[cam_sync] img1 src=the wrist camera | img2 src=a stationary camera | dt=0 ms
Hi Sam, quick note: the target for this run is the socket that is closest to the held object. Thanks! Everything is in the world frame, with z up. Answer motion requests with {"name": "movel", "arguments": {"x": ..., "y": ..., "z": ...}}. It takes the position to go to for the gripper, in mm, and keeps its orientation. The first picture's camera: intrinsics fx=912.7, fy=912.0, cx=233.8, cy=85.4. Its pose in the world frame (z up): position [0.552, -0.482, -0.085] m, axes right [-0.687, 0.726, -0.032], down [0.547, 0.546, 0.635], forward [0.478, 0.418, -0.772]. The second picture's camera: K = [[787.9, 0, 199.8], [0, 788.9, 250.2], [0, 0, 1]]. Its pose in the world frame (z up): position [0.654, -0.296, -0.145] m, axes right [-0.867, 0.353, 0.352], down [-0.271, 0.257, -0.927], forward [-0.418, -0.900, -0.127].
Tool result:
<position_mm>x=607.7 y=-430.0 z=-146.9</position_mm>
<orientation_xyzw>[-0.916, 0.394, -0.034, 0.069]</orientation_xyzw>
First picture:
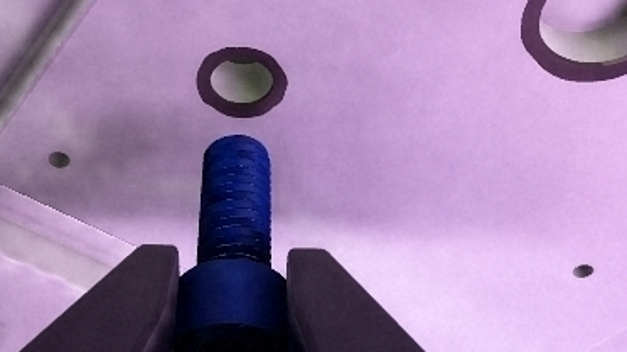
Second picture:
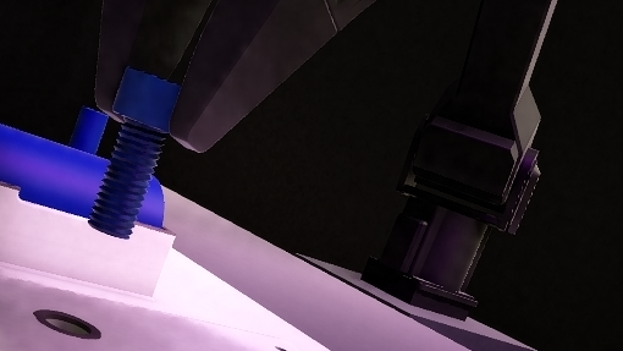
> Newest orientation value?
[-0.916, 0.394, -0.034, 0.069]

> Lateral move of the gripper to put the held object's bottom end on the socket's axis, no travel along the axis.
{"name": "movel", "arguments": {"x": 609.5, "y": -428.2, "z": -146.9}}
